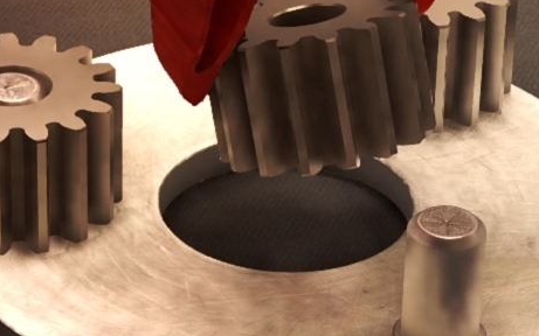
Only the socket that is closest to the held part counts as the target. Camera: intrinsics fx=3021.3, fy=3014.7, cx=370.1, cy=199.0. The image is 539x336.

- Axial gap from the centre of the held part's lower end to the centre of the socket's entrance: 17.7 mm
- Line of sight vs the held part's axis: 73 degrees
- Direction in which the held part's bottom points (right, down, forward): [0.16, 0.94, 0.31]
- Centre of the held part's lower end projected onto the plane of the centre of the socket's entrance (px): [325, 217]
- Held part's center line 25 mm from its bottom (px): [307, 18]
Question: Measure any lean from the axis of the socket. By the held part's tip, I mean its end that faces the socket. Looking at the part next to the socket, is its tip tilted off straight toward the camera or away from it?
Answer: Its tip is tilted off toward the camera.
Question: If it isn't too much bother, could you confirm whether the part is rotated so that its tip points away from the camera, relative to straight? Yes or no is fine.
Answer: No
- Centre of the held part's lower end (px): [328, 141]
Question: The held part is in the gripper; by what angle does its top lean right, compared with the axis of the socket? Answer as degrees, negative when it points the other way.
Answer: -12
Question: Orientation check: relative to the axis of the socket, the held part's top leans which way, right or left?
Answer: Left
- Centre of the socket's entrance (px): [286, 201]
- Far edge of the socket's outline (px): [289, 135]
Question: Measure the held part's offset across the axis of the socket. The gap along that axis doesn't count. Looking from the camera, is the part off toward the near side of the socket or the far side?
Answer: Near side
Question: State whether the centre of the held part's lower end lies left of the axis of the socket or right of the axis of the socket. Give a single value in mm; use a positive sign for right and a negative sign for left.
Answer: 7.8
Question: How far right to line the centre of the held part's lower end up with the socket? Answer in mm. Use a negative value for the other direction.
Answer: -7.8
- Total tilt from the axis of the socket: 18 degrees
